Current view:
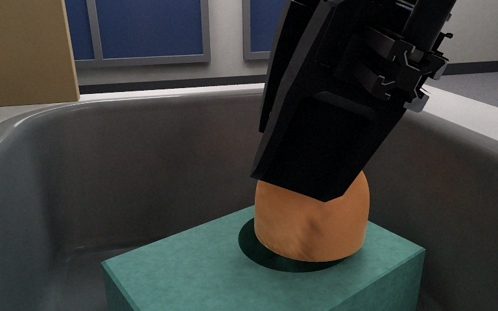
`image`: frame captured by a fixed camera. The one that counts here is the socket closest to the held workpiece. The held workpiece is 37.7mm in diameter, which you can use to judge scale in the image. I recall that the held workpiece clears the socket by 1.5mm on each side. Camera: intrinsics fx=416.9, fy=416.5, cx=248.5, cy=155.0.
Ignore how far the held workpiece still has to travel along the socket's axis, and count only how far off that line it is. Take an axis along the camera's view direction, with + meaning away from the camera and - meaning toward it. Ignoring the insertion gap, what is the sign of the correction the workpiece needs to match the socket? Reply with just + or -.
+
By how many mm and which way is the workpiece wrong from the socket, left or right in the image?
4.4 mm right
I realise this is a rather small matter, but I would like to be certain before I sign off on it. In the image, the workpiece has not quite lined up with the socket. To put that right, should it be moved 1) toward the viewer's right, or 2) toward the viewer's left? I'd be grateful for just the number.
2
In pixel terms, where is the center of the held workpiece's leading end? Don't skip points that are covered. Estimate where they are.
[307, 230]
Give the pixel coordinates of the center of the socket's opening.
[294, 237]
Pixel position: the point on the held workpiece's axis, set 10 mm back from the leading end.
[310, 204]
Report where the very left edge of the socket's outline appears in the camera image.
[237, 233]
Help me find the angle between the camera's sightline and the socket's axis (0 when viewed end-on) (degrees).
58
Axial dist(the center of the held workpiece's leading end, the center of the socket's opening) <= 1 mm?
no
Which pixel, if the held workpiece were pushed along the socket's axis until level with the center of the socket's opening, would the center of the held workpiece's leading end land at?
[307, 242]
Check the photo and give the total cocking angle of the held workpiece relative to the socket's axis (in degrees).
3
